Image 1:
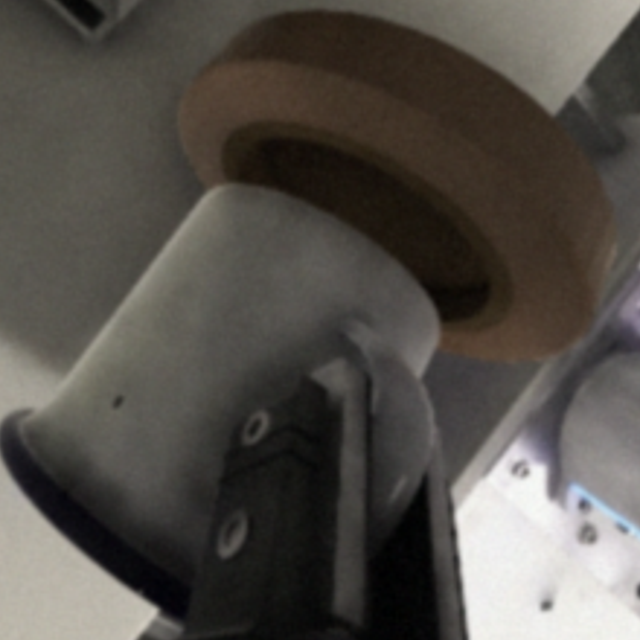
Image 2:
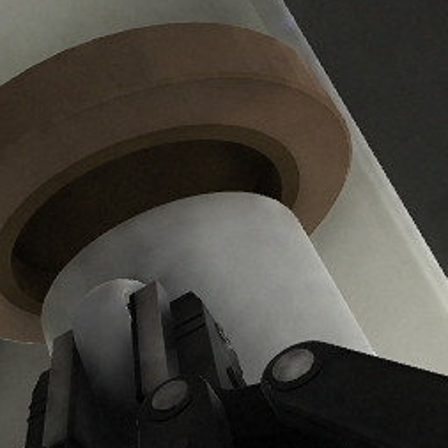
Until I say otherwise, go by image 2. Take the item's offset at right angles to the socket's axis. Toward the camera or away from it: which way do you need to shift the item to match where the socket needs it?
Toward

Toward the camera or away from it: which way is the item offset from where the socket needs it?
Away

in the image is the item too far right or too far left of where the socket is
too far right

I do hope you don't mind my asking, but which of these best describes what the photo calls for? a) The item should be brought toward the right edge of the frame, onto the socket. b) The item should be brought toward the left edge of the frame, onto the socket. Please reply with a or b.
b

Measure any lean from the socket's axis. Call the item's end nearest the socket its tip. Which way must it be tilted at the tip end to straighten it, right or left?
right
